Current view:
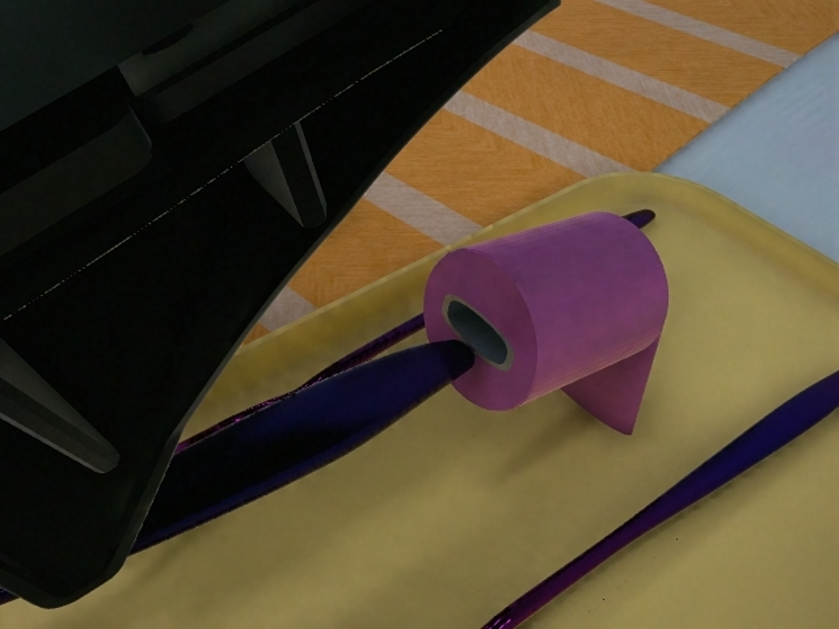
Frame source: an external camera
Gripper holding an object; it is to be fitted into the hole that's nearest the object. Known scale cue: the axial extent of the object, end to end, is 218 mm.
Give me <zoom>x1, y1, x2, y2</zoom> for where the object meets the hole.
<zoom>250, 240, 580, 570</zoom>
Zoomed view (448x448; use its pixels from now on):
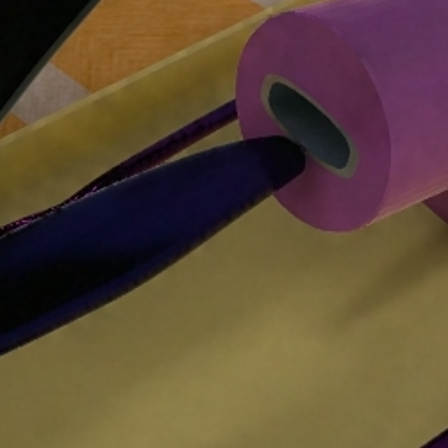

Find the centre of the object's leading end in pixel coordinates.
(299, 148)

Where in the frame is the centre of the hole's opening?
(307, 124)

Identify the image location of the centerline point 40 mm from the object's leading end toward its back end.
(85, 252)

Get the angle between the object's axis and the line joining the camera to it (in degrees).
60°

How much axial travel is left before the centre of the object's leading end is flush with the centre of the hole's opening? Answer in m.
0.0003 m

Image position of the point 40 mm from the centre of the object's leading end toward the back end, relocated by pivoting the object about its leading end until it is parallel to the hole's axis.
(92, 226)

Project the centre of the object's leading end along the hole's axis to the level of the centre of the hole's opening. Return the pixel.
(301, 147)

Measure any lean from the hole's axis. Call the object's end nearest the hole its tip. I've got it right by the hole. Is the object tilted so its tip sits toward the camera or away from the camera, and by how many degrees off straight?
Tip toward the camera, 8°

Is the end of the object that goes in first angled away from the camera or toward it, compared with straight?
toward

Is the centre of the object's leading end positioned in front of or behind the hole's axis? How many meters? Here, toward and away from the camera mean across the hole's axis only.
Behind, 0.0036 m

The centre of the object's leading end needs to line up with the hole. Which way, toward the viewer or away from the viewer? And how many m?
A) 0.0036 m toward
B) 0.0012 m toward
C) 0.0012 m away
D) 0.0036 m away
A

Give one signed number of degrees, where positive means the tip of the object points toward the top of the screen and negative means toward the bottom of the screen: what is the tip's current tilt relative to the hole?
5
